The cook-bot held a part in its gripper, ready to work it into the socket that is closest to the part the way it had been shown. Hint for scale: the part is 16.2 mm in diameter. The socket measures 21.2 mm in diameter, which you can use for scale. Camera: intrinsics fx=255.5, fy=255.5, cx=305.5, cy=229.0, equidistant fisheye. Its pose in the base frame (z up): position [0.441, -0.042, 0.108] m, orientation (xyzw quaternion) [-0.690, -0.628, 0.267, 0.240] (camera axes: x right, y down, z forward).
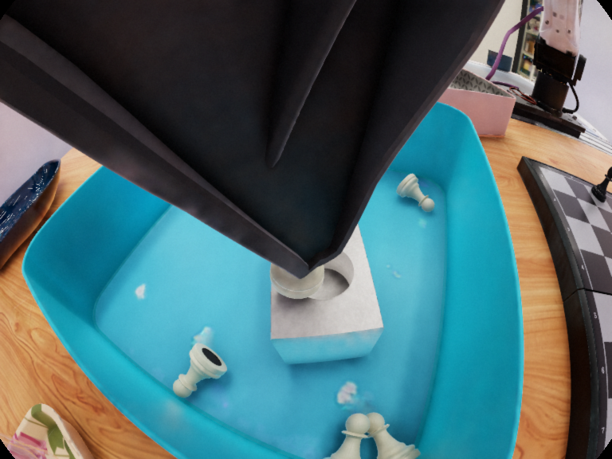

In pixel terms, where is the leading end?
[296, 276]
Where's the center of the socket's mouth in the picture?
[321, 270]
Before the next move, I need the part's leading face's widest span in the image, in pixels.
53
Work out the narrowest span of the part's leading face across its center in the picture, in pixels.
42
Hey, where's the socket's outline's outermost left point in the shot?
[289, 273]
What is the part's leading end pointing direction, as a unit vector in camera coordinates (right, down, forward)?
[-0.09, 0.73, 0.67]
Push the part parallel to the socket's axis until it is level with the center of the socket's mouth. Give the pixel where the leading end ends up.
[297, 283]
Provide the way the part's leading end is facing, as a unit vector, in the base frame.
[0.08, -0.16, -0.98]
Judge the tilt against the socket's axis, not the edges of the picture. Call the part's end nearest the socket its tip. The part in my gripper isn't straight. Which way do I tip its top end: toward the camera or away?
Toward the camera.
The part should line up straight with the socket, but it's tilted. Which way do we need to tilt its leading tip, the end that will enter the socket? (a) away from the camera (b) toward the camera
a
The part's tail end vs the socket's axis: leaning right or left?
right
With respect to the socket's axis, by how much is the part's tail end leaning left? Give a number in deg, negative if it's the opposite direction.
-9
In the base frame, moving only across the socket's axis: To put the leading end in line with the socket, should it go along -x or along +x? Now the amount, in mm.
4 mm -x
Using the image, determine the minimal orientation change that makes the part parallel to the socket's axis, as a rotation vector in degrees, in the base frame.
[9, 5, 0]
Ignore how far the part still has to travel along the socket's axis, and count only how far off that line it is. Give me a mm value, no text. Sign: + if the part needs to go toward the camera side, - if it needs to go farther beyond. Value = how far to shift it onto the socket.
-4
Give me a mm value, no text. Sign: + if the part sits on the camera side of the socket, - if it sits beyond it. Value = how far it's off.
4
